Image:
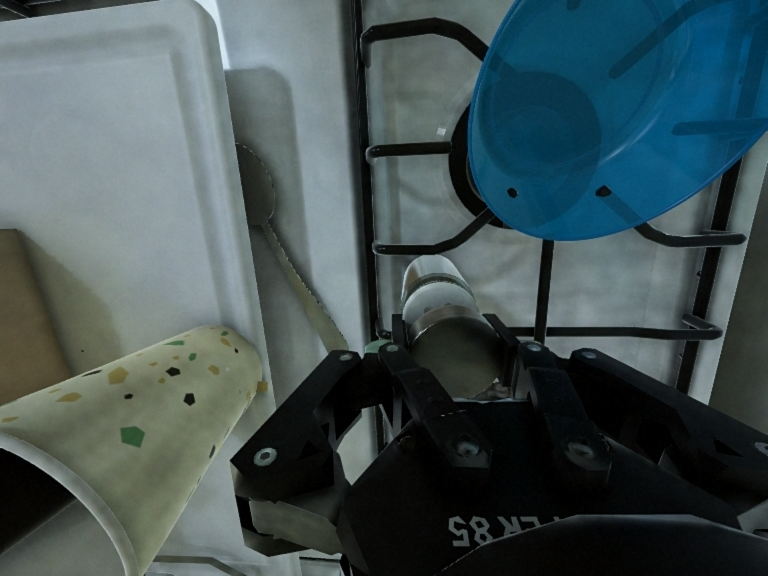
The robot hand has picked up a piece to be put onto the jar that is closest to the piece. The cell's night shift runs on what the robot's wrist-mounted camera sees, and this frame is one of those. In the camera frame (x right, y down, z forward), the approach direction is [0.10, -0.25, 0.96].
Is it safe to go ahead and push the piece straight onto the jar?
Not yet. Swing the piece's tail end 5° to the left and 5° toward the viewer, pivoting on its leading end. Move the piece 1.3 mm to the left and 10.3 mm toward the viewer. Then push it straight on.
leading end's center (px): (449, 345)
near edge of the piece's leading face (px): (440, 305)
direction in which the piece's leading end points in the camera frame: [-0.01, -0.32, 0.95]
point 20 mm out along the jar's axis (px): (444, 338)
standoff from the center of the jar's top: 6.5 mm
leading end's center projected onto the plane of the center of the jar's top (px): (447, 340)
